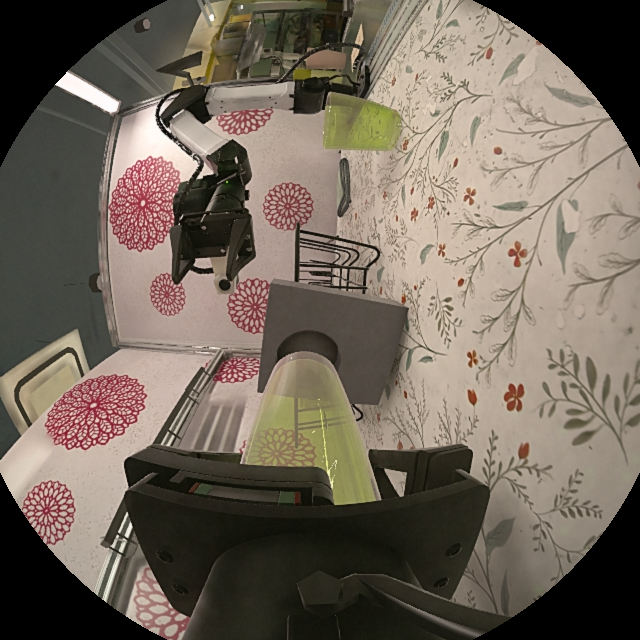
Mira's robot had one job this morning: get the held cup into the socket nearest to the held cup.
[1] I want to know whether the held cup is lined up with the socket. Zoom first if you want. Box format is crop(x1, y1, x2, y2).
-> crop(180, 270, 410, 500)
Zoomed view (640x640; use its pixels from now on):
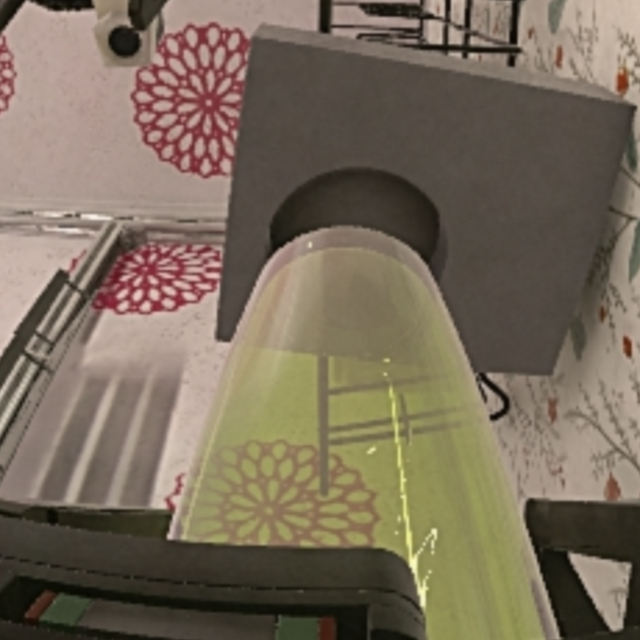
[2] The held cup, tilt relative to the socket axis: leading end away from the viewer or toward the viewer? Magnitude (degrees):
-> Toward, 7.1 degrees
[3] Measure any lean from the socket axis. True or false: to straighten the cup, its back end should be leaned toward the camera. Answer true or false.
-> true
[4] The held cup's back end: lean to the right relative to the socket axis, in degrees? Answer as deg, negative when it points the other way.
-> -1.8
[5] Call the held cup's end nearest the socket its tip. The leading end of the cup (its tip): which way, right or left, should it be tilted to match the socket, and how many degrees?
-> Left, 1.8°
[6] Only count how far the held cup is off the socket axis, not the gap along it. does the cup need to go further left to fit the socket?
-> no
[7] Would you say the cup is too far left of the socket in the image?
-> Yes
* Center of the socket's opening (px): (356, 253)
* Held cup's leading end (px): (345, 300)
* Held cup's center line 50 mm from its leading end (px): (347, 409)
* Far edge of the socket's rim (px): (362, 330)
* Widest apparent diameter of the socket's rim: 182 px
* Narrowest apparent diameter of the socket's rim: 162 px
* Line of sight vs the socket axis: 26.4 degrees
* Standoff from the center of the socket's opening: 34.5 mm
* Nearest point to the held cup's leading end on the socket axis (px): (361, 299)
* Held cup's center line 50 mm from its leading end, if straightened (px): (351, 392)
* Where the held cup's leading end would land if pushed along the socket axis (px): (343, 254)
